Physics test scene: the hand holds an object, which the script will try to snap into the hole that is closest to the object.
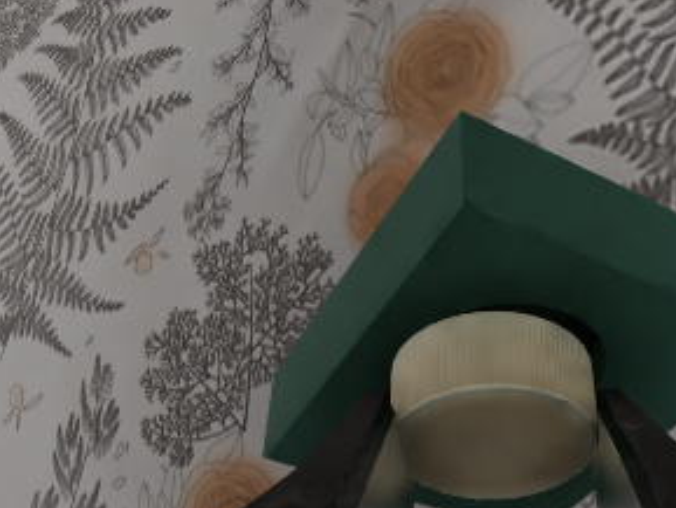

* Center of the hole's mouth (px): (508, 369)
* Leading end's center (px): (491, 376)
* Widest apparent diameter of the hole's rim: 195 px
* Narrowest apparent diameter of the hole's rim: 120 px
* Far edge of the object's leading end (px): (495, 431)
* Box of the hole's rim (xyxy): [411, 303, 605, 425]
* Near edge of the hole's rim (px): (506, 303)
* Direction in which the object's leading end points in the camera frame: [-0.01, -0.68, 0.73]
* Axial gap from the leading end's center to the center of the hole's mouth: 4.6 mm
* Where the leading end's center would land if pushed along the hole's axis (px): (490, 353)

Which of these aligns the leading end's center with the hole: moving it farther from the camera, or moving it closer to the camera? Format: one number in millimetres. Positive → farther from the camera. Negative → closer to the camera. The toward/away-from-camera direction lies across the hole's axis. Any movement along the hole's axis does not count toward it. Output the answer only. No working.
4.3

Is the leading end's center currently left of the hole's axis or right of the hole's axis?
Left

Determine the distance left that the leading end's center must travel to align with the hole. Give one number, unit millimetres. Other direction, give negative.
-2.7

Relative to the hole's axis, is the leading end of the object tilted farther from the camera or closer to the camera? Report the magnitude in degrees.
0°
